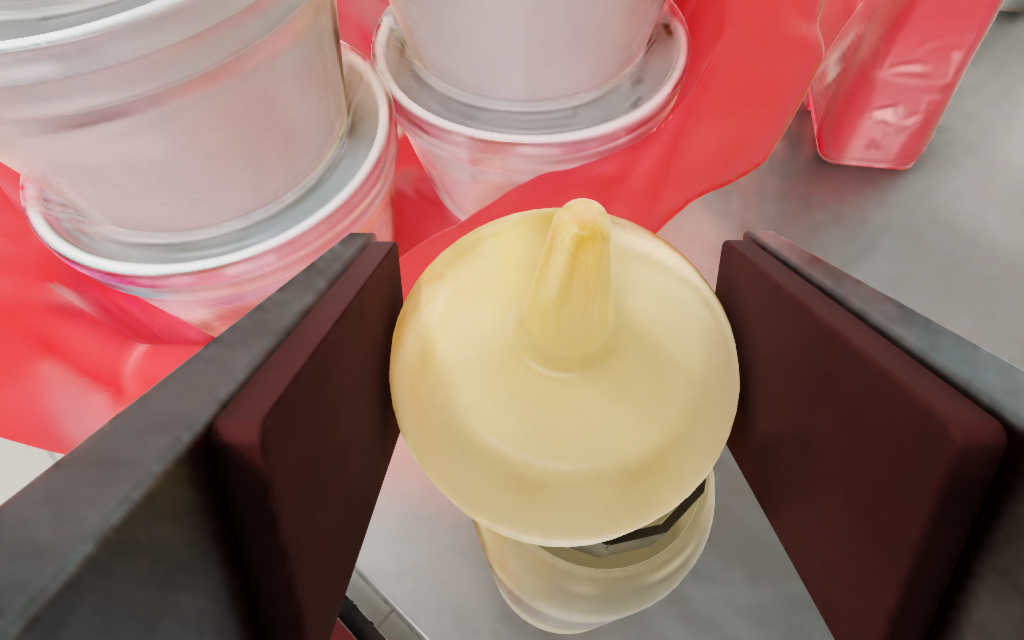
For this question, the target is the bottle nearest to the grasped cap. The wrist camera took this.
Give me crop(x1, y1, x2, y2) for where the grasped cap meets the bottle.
crop(320, 40, 920, 640)
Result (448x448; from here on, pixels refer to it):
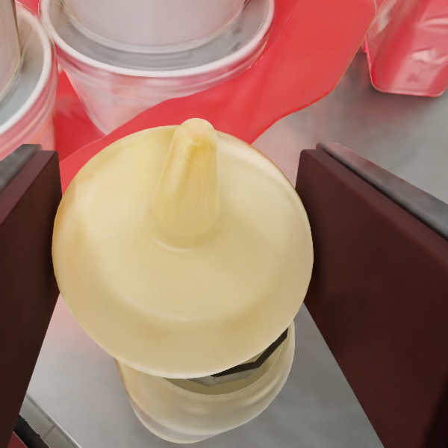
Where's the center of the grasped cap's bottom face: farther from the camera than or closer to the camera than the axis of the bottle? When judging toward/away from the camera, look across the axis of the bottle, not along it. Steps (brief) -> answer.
Bottom at (177, 258), bottle at (213, 293)
Gap along the axis ≈ 21.9 mm
Pushed straight on, it lands at (173, 296)
Its miss has a component of 13.0 px closer to the camera
Scale that way ≈ 4.06 px/mm
Offset = 13.0 / 4.06 = 3.2 mm
Answer: closer
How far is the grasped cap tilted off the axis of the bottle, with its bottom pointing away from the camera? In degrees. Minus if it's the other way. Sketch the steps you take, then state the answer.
If it were straight, the grasped cap would be seen about 25° from end-on
It's seen about 18° from end-on
Its tail end leans 25 - 18 = 7° closer to the camera, so its bottom points farther from the camera
Answer: 7
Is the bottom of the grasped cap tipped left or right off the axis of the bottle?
left
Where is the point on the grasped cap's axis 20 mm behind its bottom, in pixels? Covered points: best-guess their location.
(183, 216)
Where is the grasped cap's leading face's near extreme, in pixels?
(147, 374)
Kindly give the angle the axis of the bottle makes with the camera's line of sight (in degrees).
21
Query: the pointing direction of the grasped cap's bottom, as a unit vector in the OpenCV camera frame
[0.03, 0.41, 0.91]
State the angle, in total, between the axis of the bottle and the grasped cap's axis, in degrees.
7
